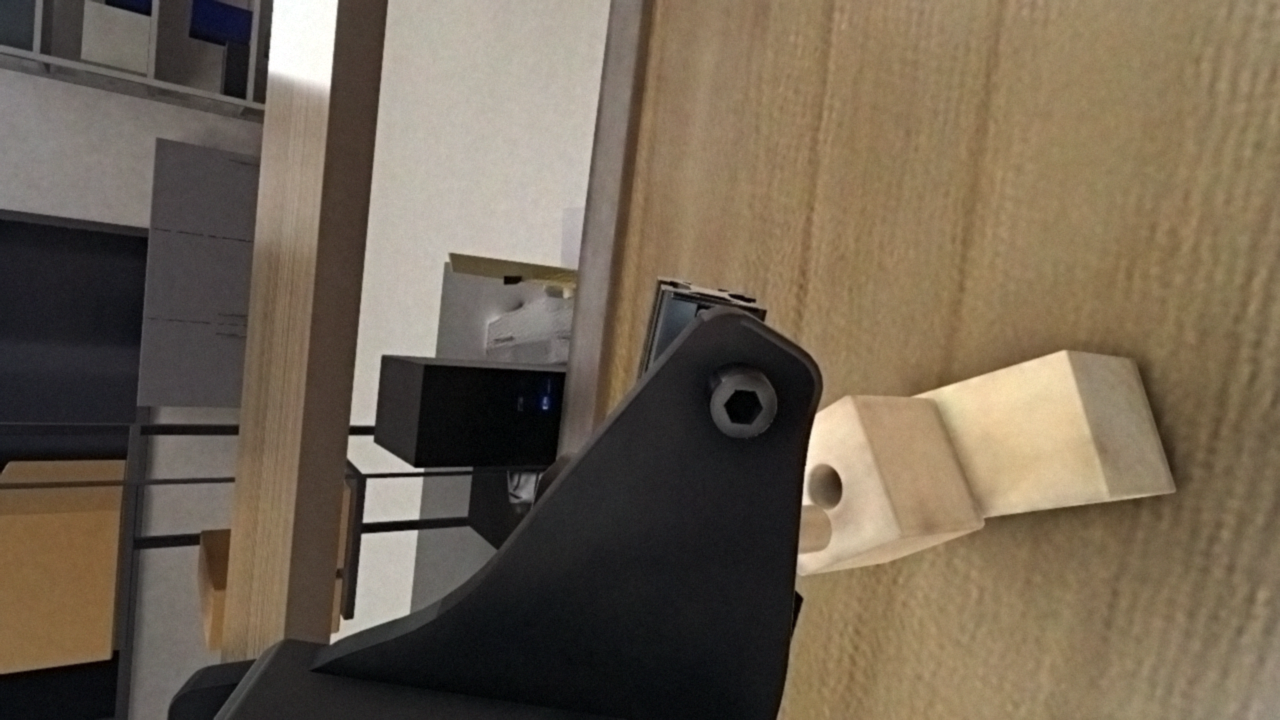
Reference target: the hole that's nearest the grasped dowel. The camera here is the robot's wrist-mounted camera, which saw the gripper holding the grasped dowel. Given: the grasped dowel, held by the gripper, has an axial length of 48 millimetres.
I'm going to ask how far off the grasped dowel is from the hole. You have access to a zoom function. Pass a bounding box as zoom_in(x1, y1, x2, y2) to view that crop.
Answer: zoom_in(760, 420, 980, 640)
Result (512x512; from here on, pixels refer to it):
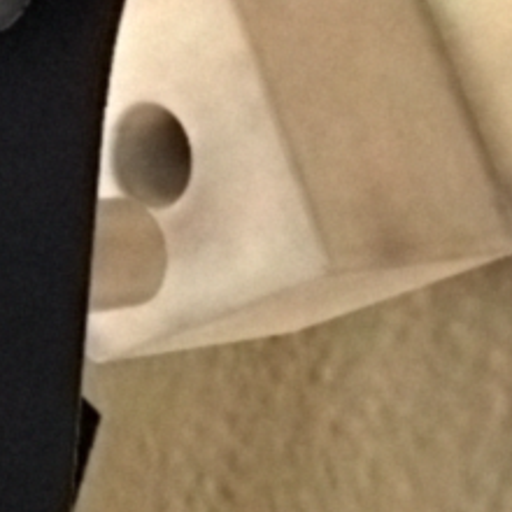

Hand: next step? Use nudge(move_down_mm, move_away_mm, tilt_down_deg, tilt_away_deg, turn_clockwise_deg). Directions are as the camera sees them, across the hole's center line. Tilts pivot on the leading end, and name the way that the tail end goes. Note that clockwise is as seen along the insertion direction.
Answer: nudge(-8.0, 2.9, -1, 0, 0)

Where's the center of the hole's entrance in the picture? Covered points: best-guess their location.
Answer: (147, 156)

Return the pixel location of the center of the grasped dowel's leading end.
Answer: (128, 250)

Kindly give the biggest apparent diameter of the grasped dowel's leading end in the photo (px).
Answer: 112 px

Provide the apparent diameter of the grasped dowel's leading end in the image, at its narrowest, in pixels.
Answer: 79 px

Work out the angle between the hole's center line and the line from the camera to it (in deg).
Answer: 42°

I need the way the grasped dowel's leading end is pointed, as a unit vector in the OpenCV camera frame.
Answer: [0.83, 0.04, 0.56]

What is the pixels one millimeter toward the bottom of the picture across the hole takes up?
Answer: 11.3

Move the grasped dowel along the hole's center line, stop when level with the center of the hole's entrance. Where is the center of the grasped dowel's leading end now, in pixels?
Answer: (183, 245)
